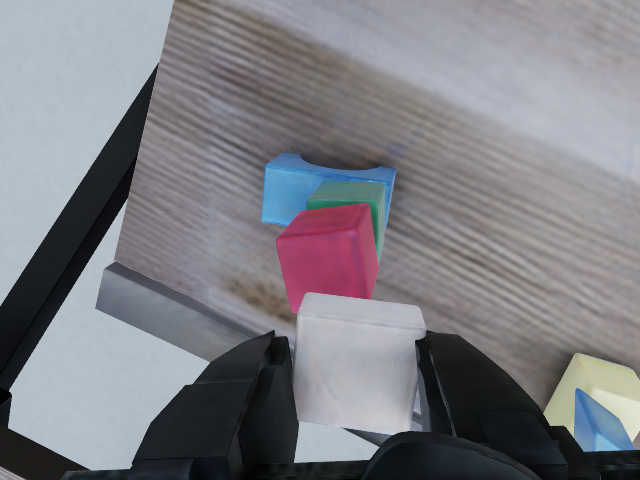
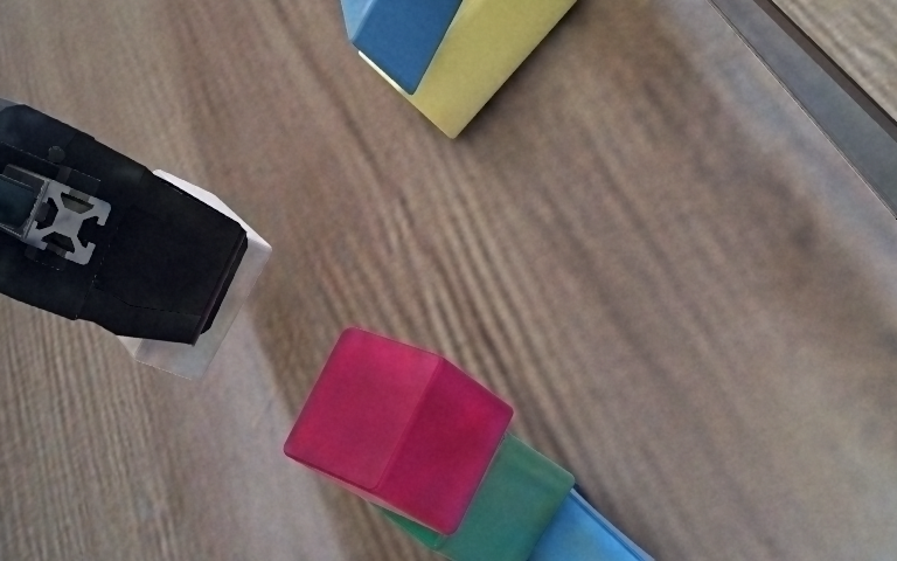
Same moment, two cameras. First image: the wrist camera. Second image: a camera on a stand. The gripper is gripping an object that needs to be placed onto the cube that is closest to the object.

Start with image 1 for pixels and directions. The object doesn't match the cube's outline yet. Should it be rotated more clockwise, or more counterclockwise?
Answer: It should be rotated more counterclockwise.

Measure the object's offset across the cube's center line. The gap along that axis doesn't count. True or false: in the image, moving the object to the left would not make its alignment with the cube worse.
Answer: True

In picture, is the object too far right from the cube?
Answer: Yes

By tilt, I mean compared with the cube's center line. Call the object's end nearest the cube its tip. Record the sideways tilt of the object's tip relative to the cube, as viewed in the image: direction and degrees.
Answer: Left, 4°

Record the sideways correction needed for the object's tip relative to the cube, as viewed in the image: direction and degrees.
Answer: Right, 4°

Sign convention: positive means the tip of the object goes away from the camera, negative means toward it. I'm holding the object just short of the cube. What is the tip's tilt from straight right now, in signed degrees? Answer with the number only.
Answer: 11

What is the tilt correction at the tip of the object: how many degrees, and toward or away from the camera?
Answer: 11° toward the camera

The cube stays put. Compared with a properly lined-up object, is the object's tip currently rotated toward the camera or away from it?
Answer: The tip is rotated 11° away from the camera.
